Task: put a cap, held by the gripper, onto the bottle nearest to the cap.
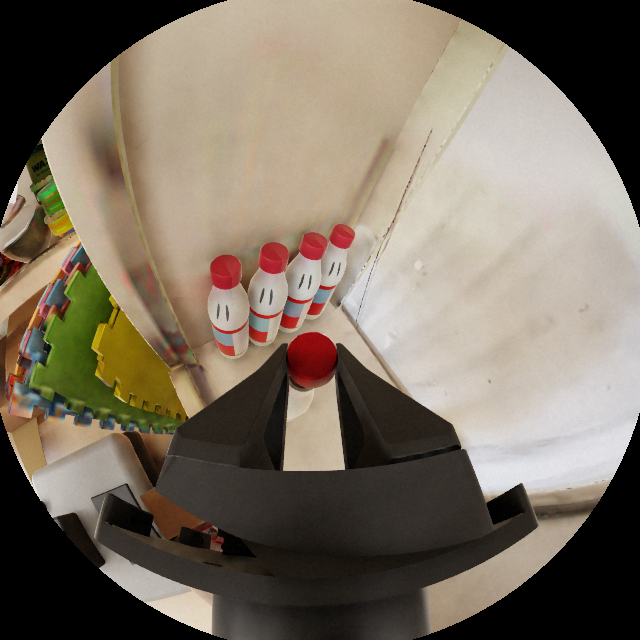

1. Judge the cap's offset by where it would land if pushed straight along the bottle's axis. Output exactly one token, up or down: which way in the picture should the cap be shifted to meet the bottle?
up
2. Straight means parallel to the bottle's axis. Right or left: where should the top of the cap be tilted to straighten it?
right
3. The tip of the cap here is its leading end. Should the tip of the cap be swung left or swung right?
It should be swung left.
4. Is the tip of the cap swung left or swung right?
It's swung right.
